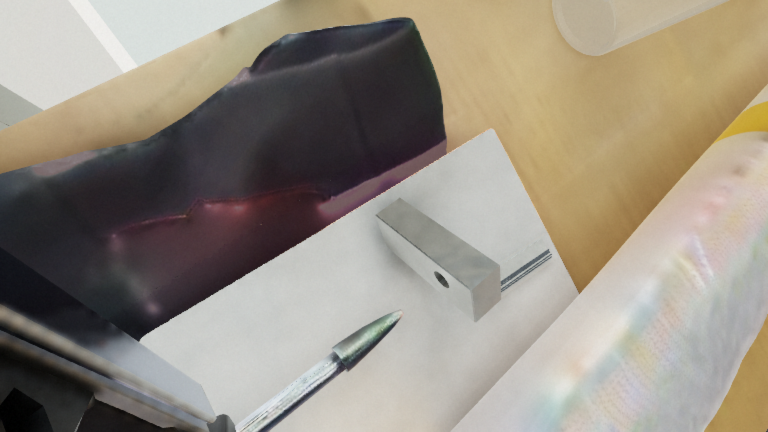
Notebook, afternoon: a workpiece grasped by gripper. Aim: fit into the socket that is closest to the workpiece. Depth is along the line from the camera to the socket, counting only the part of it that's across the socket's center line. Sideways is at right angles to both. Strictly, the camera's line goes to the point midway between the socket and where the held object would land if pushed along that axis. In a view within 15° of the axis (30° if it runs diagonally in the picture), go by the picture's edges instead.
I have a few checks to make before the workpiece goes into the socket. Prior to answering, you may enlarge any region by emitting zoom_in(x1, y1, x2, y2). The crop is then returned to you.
zoom_in(330, 240, 470, 380)
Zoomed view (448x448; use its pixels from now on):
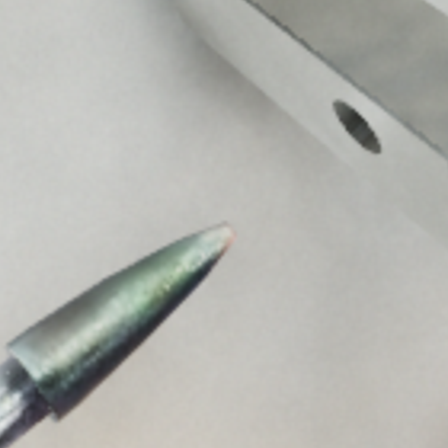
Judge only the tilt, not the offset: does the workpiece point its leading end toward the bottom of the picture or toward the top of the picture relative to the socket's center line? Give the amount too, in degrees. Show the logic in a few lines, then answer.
Leading end at (230, 229)
30 mm back along its center line: (26, 392)
If it were straight, that would be at (27, 397)
The difference has a component of 5.2 px toward the top of the picture
At about 9.27 px/mm, that's 5.2 / 9.27 = 0.6 mm
Its tail end leans asin(0.6 / 30) = 1° that way, so its leading end points toward the bottom of the picture
Final answer: 1° down
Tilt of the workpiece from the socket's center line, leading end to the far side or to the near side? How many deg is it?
8° to the far side
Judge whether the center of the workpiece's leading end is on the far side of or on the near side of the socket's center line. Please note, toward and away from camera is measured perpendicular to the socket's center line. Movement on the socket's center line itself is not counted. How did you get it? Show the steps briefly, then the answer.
Leading end at (230, 229), socket at (357, 127)
Gap along the axis ≈ 19.4 mm
Pushed straight in, it lands at (348, 131)
Its miss has a component of 9.4 px to the far side
Scale that way ≈ 2.52 px/mm
Offset = 9.4 / 2.52 = 3.7 mm
Final answer: far side
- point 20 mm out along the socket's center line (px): (233, 230)
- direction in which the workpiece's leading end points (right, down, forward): [0.77, -0.48, 0.42]
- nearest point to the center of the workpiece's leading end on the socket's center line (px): (236, 227)
